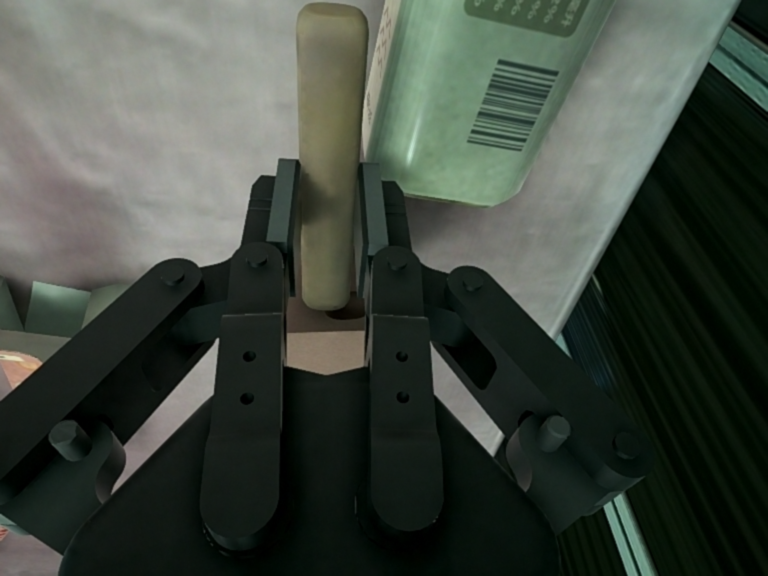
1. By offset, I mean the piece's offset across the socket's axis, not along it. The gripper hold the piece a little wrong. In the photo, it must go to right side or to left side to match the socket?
Right side
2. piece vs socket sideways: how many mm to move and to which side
8 mm, right
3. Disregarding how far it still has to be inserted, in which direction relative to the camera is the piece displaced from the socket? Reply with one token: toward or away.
away
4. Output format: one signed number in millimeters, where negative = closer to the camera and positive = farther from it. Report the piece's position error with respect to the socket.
4
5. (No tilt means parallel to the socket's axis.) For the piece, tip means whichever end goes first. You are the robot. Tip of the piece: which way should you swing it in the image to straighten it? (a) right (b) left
a
